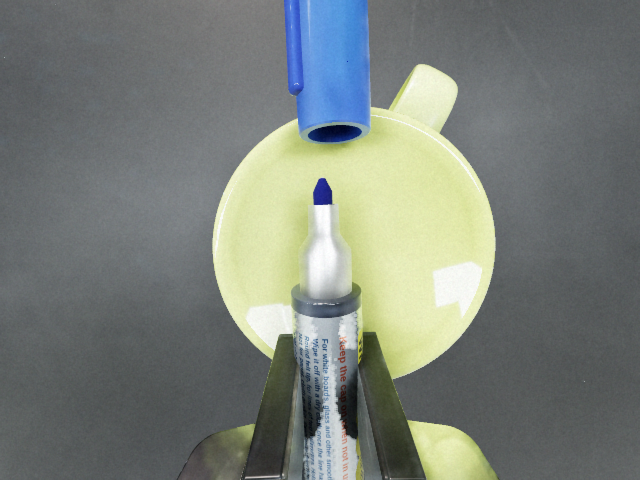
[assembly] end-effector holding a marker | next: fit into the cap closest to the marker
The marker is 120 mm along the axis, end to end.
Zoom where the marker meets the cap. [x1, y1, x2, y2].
[210, 80, 450, 320]
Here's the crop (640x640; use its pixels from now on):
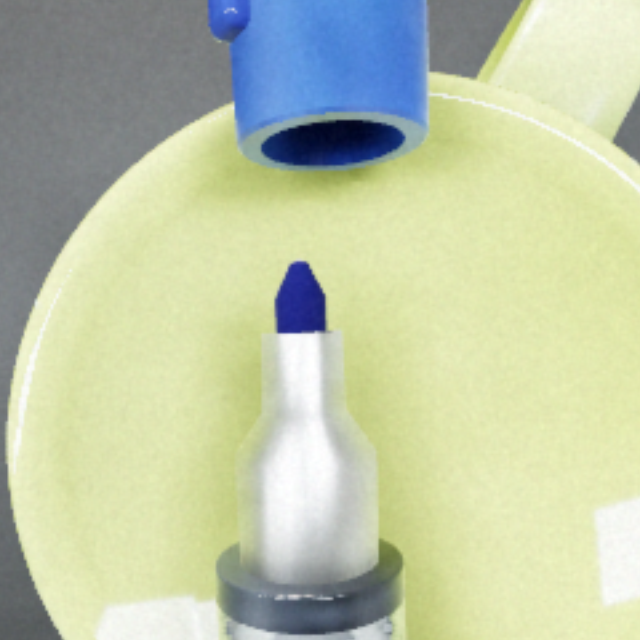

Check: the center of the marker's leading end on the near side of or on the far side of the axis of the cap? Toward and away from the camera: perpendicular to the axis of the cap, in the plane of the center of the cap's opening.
near side

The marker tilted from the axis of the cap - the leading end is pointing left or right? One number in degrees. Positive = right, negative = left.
+1

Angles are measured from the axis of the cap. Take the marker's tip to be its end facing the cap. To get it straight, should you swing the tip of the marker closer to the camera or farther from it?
farther

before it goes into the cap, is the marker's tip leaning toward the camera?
yes

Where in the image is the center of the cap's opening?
(332, 145)

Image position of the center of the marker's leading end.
(298, 259)

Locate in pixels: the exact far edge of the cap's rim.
(331, 166)

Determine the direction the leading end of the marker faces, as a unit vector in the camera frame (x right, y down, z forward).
[-0.04, -0.98, -0.17]

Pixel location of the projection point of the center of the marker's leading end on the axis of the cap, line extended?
(337, 263)

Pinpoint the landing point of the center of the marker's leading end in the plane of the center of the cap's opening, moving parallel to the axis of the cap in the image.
(292, 132)
